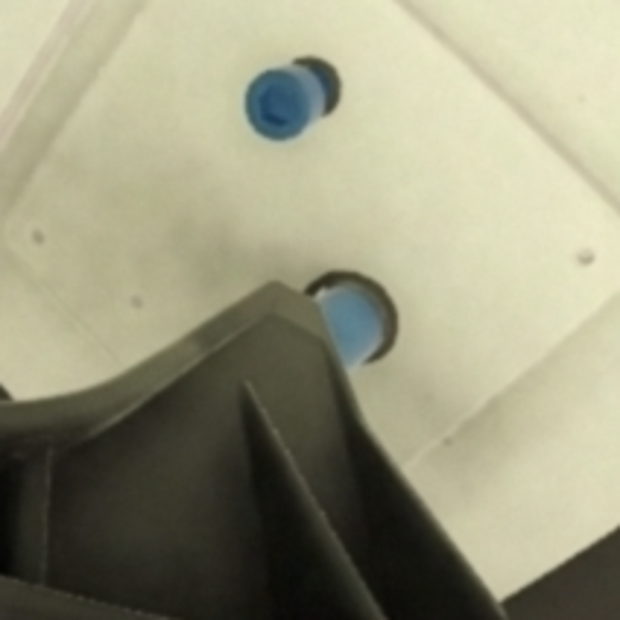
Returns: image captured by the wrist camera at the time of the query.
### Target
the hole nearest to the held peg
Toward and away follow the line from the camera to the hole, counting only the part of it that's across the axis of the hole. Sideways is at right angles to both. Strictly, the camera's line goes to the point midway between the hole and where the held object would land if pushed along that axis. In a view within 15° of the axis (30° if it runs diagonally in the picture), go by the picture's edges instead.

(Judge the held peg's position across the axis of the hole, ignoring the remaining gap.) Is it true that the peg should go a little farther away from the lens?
Yes
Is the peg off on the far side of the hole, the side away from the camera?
No
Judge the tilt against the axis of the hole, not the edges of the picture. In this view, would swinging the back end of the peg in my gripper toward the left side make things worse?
Yes
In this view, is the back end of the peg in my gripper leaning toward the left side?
Yes
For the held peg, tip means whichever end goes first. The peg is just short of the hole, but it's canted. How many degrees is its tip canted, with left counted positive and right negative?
-9°
